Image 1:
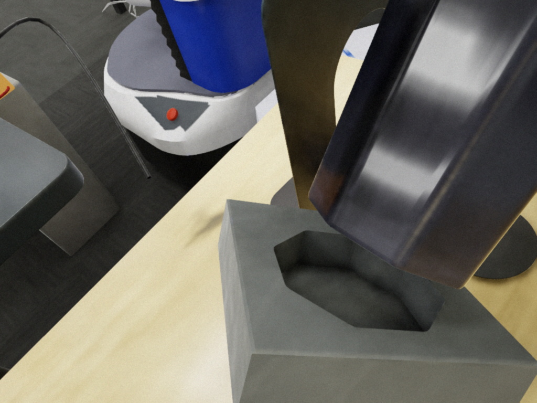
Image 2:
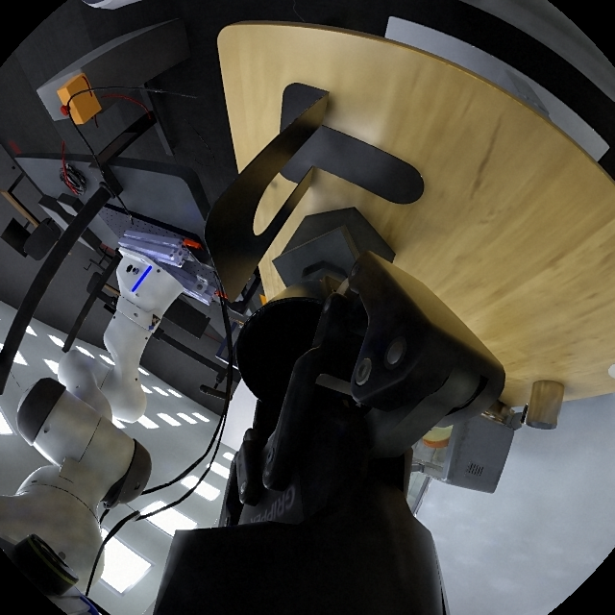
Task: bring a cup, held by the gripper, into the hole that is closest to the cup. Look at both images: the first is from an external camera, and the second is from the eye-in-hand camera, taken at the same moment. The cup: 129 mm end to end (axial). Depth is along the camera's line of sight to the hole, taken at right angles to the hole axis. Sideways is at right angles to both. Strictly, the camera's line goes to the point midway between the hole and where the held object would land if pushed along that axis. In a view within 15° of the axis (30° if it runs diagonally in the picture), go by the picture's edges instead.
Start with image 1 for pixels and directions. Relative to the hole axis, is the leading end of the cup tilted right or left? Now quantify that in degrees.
left, 9°
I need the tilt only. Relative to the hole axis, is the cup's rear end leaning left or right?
right
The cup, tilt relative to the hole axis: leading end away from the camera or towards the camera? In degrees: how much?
towards, 9°
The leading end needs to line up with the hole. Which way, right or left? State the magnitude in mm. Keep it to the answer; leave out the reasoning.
left, 4.5 mm
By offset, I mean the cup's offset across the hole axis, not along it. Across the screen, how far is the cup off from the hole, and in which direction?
4.5 mm to the right
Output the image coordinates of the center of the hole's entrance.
x=357, y=272
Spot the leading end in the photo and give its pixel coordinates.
x=385, y=236
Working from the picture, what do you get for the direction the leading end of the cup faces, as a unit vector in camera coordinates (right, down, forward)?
[-0.41, 0.87, 0.27]
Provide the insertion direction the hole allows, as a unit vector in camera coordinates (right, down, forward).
[-0.21, 0.90, 0.38]
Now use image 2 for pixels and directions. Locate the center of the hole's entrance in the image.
x=325, y=288
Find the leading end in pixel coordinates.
x=325, y=296
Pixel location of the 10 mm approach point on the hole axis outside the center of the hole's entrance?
x=322, y=292
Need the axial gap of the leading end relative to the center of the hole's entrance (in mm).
16.2 mm
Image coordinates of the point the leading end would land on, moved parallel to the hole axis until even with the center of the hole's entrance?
x=329, y=289
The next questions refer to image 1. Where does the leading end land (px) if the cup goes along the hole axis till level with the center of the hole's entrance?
x=369, y=279
